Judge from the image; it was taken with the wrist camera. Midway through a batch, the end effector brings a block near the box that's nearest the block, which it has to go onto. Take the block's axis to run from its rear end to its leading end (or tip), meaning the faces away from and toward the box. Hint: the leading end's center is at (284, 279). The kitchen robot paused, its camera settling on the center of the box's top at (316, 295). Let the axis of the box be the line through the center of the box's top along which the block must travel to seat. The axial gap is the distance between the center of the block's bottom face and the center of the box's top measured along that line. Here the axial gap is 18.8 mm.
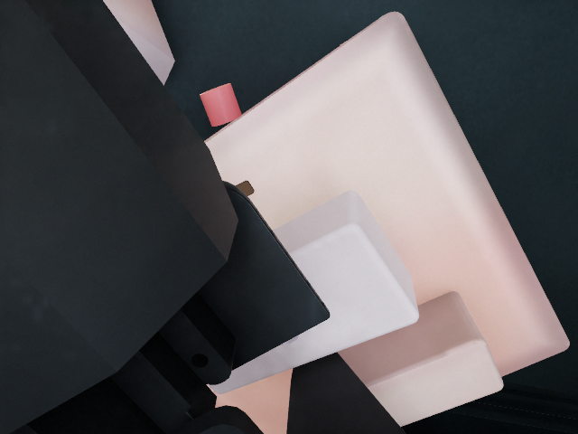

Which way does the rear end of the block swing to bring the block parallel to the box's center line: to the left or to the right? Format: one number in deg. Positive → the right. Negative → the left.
2
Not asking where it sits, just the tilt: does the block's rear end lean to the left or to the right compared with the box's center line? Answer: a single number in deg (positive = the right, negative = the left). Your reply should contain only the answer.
-2
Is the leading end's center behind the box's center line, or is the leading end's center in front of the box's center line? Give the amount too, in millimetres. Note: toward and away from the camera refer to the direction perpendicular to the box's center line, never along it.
17.4 mm in front
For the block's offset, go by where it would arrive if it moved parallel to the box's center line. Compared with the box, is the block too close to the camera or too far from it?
Too close
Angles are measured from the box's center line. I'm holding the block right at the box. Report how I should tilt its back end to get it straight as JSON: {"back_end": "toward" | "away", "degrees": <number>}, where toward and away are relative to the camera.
{"back_end": "toward", "degrees": 9}
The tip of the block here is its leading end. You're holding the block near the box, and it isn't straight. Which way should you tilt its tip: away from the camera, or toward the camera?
away
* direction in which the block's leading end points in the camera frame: [0.10, -0.51, 0.85]
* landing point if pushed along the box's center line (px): (287, 255)
